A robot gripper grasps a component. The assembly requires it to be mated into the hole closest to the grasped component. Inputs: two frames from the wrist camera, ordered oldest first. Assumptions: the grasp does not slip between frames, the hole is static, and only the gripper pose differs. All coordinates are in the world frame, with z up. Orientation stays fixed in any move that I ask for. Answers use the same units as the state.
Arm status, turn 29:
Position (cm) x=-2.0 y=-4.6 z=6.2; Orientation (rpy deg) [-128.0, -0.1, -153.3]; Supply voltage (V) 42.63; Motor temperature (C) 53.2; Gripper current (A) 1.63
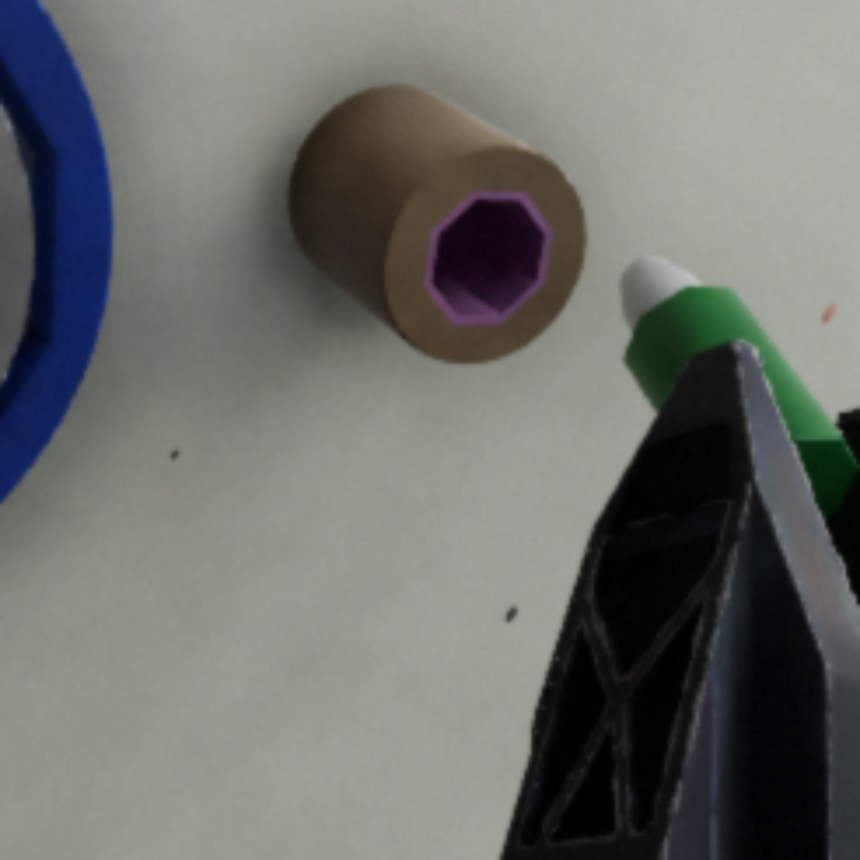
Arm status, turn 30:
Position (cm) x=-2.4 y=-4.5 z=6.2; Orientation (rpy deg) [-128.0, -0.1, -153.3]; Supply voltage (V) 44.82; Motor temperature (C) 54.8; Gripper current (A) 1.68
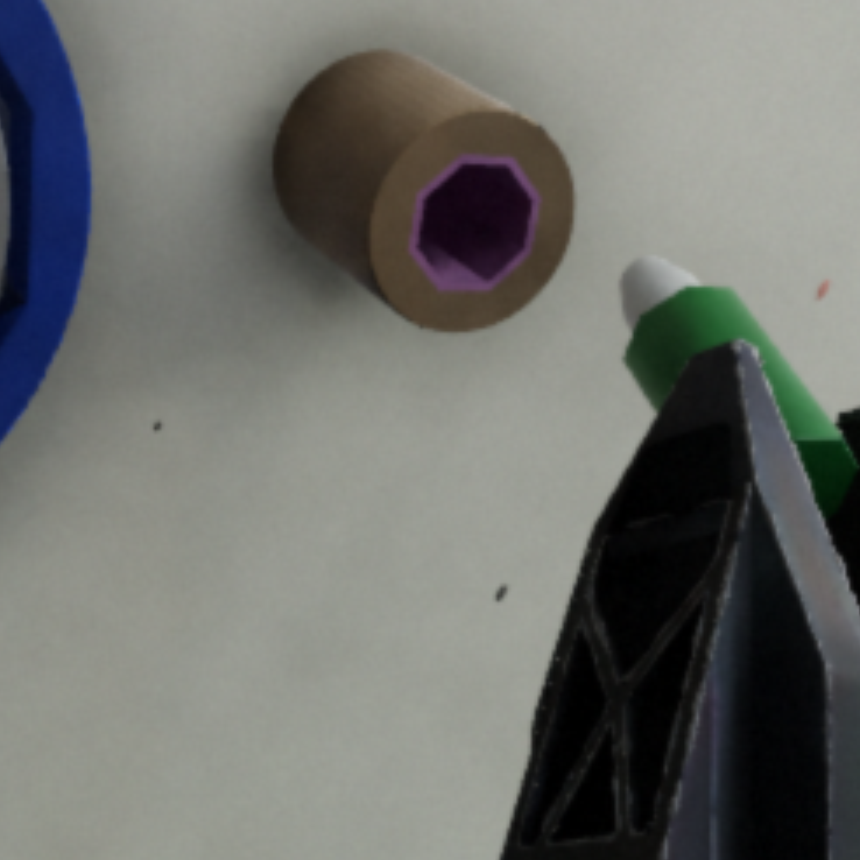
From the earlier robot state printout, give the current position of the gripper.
x=-2.4 y=-4.5 z=6.2
